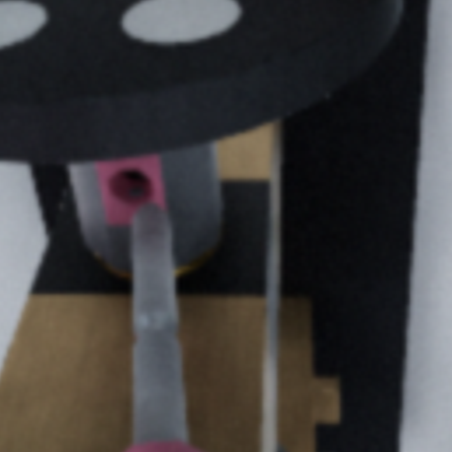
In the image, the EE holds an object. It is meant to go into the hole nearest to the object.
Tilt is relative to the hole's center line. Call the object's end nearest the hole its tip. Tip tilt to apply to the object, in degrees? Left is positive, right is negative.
-8°
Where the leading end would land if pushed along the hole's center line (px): (154, 192)
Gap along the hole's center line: 4.7 mm
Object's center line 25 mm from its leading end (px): (154, 303)
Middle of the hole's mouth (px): (131, 188)
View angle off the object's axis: 31°
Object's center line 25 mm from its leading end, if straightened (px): (125, 322)
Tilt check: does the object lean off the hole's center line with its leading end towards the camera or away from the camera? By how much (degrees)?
10° away
